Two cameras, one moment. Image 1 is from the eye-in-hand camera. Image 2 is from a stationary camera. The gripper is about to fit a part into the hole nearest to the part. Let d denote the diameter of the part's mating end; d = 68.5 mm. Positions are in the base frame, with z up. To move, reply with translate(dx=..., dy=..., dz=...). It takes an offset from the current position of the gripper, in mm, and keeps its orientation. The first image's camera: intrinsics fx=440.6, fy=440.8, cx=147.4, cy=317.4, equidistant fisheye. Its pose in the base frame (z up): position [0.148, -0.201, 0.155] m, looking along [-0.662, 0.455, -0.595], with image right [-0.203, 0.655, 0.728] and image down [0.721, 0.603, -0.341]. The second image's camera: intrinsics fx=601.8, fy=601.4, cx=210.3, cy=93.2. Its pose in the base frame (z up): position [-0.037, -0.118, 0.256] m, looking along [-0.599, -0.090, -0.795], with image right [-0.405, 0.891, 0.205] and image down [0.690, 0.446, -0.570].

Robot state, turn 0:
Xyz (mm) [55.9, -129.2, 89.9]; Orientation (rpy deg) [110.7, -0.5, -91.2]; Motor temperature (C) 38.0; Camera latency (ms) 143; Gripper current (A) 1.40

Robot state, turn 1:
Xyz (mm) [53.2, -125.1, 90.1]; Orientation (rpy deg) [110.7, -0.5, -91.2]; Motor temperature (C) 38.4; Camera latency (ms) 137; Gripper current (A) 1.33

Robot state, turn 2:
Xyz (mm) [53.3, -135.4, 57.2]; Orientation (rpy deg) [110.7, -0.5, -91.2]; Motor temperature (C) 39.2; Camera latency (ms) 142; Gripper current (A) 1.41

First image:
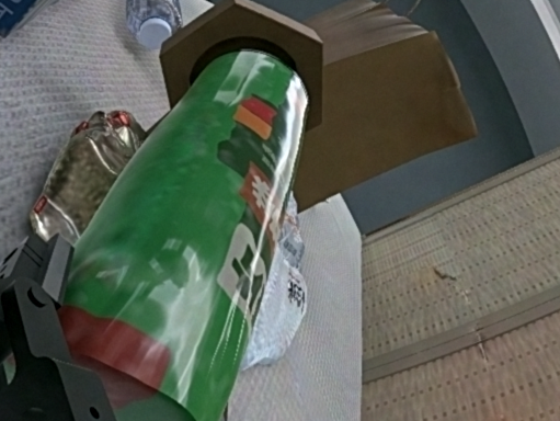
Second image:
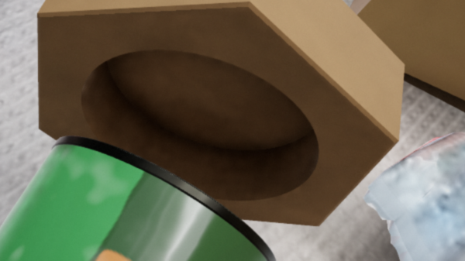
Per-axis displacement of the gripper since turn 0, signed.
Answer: [-2.6, -6.2, -32.7]
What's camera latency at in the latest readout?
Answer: 142 ms
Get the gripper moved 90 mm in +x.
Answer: translate(dx=90.0, dy=0.0, dz=0.0)
